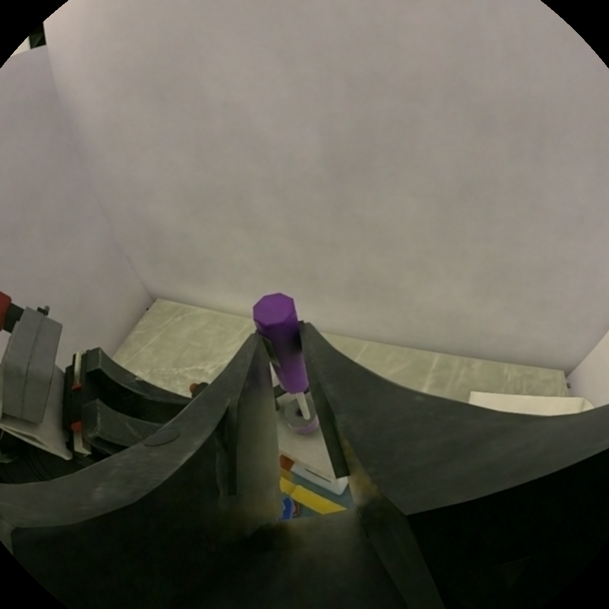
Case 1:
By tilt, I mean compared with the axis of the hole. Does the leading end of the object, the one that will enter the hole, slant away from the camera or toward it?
away

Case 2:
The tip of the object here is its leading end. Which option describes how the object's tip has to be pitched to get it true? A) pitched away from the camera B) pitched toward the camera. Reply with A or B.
B

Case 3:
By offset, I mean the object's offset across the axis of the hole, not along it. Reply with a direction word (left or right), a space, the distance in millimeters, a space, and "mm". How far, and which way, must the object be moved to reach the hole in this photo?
left 3.9 mm

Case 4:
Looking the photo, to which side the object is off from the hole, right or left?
Right

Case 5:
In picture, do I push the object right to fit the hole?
No

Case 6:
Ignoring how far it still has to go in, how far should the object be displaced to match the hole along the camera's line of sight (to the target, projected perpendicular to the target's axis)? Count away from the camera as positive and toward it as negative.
+10.8 mm

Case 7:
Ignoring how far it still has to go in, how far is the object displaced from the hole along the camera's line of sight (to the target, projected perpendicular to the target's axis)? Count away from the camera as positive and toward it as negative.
-10.8 mm

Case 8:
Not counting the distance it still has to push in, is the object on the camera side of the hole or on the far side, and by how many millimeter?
On the camera side, 10.8 mm.
